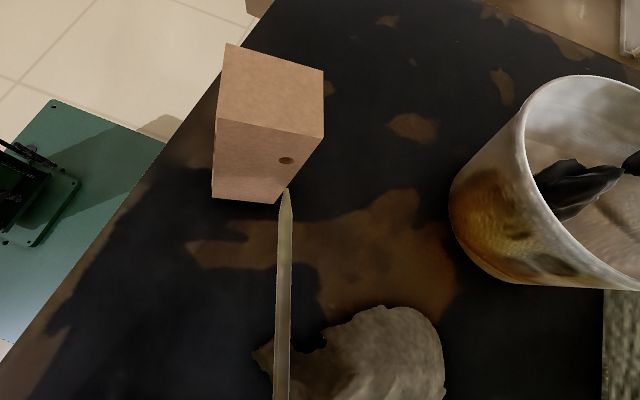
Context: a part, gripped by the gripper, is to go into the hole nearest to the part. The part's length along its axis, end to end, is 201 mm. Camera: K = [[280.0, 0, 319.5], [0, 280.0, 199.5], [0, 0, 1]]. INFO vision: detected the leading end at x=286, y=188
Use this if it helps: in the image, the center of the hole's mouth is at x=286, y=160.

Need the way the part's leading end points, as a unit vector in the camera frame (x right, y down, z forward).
[-0.02, -0.96, 0.28]
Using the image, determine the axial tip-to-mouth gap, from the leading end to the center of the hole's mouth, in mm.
11.8 mm
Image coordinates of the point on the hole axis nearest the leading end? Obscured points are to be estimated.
x=285, y=184
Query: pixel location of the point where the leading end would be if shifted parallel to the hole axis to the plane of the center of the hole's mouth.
x=287, y=165
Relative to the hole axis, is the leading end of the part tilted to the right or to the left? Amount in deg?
Left, 1°
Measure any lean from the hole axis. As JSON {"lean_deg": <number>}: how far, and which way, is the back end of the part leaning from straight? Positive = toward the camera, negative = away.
{"lean_deg": -2}
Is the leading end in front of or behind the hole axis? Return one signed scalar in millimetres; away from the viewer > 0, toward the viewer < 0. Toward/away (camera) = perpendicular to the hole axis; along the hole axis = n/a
4.6
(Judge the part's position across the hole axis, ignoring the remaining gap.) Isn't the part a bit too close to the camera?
No
